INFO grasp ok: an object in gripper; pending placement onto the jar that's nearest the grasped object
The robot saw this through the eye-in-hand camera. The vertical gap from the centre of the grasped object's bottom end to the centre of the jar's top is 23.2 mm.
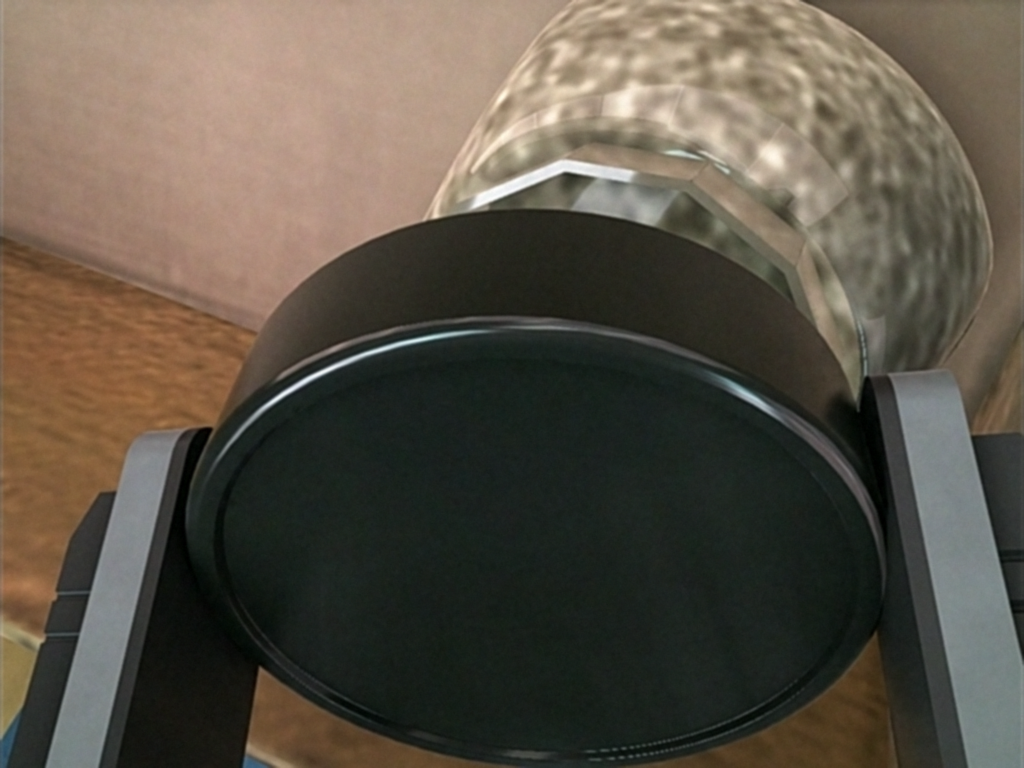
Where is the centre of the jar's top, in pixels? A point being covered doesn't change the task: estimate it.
(594, 392)
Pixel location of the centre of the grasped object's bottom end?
(540, 472)
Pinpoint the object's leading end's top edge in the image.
(536, 205)
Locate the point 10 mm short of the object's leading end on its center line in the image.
(534, 546)
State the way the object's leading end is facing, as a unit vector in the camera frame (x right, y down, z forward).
[0.08, -0.66, 0.75]
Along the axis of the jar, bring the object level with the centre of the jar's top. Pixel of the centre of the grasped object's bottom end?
(598, 392)
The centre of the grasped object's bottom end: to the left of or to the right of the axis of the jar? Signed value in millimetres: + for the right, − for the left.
1
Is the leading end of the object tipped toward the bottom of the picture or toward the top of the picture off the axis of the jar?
up
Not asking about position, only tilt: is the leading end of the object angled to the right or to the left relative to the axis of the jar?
left
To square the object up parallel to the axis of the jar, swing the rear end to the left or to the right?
left
